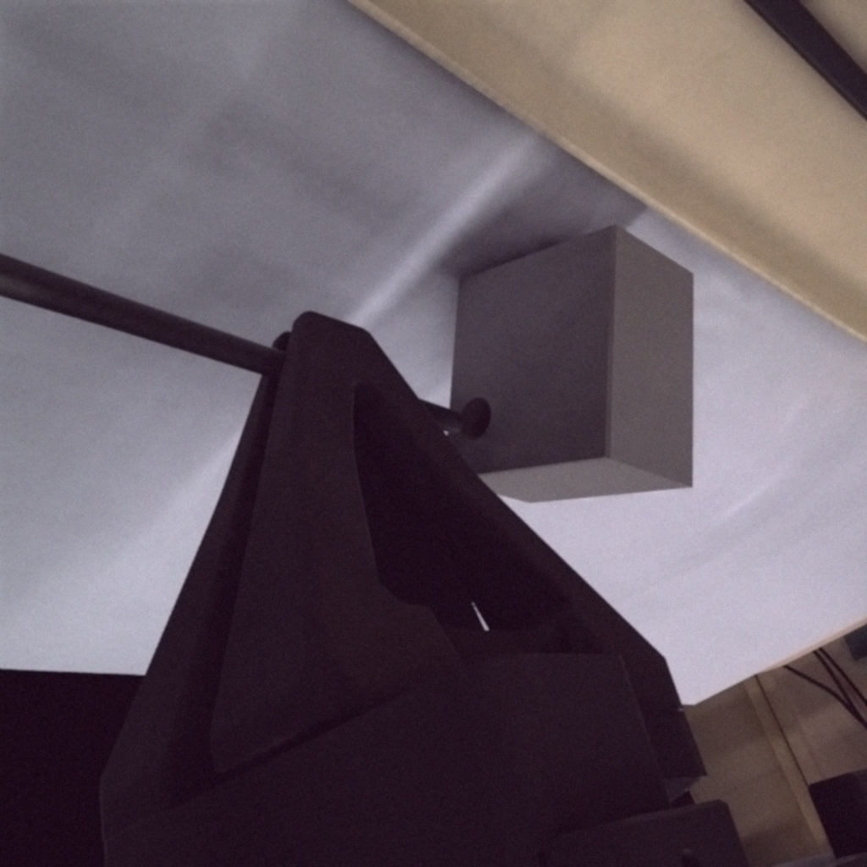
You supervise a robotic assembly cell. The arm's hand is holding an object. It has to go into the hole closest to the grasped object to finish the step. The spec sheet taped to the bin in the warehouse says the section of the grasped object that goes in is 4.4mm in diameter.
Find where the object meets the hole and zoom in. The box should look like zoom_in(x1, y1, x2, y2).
zoom_in(420, 380, 520, 480)
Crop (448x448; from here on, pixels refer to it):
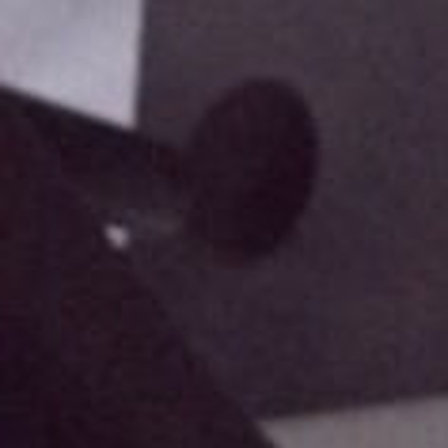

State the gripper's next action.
Shift the object 1.8 mm up in the image and 1.6 mm towards the camera. Then guide it straight in.

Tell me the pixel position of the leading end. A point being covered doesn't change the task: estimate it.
(169, 193)

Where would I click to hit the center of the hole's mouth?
(246, 173)

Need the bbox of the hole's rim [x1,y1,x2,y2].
[177, 77, 318, 270]

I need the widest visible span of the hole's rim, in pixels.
198

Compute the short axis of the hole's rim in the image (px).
134

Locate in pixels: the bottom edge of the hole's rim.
(215, 267)

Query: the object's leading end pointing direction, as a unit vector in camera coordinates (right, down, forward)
[0.72, 0.22, 0.66]

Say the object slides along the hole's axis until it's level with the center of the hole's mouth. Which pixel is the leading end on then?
(209, 206)
